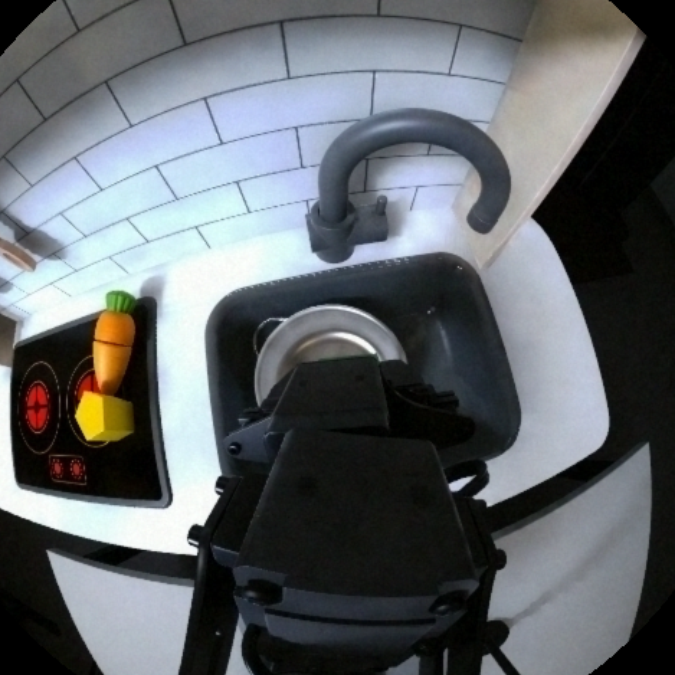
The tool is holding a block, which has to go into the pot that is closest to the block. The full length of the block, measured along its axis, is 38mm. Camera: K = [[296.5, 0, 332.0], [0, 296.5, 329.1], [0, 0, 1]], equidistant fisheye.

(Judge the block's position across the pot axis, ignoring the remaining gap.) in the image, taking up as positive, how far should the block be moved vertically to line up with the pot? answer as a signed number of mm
+4 mm
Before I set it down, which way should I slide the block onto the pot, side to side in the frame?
Left
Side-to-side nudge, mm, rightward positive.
-14 mm
